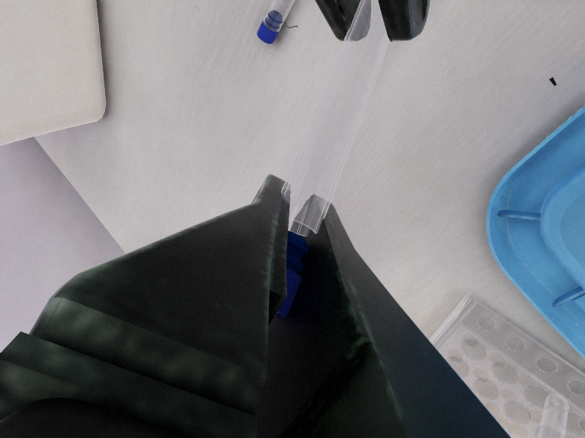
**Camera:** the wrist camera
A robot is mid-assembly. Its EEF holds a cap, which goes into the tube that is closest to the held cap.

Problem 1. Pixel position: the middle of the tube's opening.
[294, 226]

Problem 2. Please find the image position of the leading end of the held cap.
[291, 237]

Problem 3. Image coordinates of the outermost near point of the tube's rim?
[296, 221]

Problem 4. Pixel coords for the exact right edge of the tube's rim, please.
[314, 234]

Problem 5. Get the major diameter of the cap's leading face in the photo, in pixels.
43 px

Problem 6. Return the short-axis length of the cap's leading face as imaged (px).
13 px

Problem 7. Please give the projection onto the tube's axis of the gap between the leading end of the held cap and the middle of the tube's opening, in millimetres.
2.2 mm

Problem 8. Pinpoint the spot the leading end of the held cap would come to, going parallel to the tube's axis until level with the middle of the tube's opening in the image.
[294, 228]

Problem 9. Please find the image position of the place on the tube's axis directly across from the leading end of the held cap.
[290, 235]

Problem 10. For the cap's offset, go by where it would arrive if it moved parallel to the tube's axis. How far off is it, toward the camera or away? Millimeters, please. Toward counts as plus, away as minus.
-1.7 mm

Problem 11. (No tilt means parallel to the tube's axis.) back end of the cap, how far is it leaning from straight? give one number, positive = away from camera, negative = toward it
-6°

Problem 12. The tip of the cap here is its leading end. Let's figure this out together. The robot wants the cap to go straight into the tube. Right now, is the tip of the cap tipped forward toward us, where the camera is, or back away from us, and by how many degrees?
Back away from us, 6 degrees.
